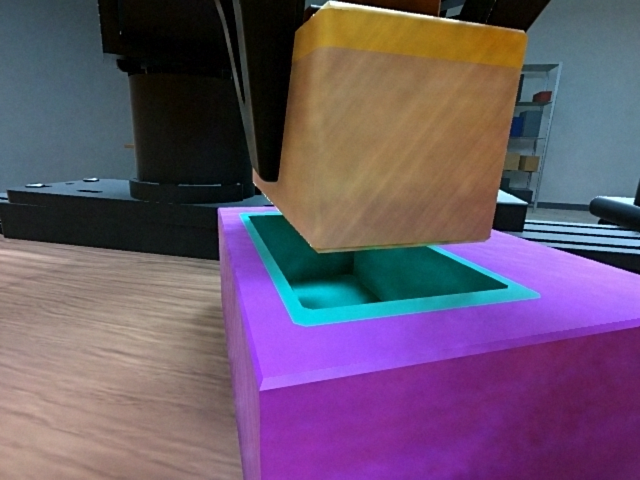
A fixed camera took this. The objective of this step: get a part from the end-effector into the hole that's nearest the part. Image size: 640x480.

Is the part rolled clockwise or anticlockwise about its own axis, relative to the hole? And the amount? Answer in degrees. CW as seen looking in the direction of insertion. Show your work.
Across its leading end, its midline runs from (271, 207) to (399, 204)
Matched to the hole, that would run from (271, 207) to (399, 204)
So it's rolled about 0°
So: 0°
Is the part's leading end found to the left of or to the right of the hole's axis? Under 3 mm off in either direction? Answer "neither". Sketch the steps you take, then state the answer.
Leading end at (339, 206), hole at (340, 240)
Gap along the axis ≈ 8.3 mm
Pushed straight in, it lands at (337, 240)
Its miss has a component of 3.2 px to the left
Scale that way ≈ 4.21 px/mm
Offset = 3.2 / 4.21 = 0.8 mm
So: neither
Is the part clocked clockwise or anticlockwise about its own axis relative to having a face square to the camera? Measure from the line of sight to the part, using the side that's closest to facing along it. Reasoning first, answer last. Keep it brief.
Across its leading end, its midline runs from (271, 207) to (399, 204)
Square to the camera, that would run from (271, 202) to (407, 209)
So it's rolled about 21° anticlockwise
So: anticlockwise
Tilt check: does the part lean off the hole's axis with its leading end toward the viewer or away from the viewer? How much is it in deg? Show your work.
Leading end at (339, 206)
30 mm back along its center line: (347, 64)
If it were straight, that would be at (345, 65)
The difference has a component of 1.2 px toward the viewer
At about 0.99 px/mm, that's 1.2 / 0.99 = 1.2 mm
Its top leans asin(1.2 / 30) = 2° that way, so its leading end points away from the viewer
So: 2° away
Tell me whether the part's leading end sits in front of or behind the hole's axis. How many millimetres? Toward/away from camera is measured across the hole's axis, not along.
0.4 mm behind
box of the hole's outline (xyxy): [247, 212, 513, 310]
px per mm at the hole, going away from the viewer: 1.1
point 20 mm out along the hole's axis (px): (344, 154)
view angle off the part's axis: 78°
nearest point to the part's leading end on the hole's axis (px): (342, 206)
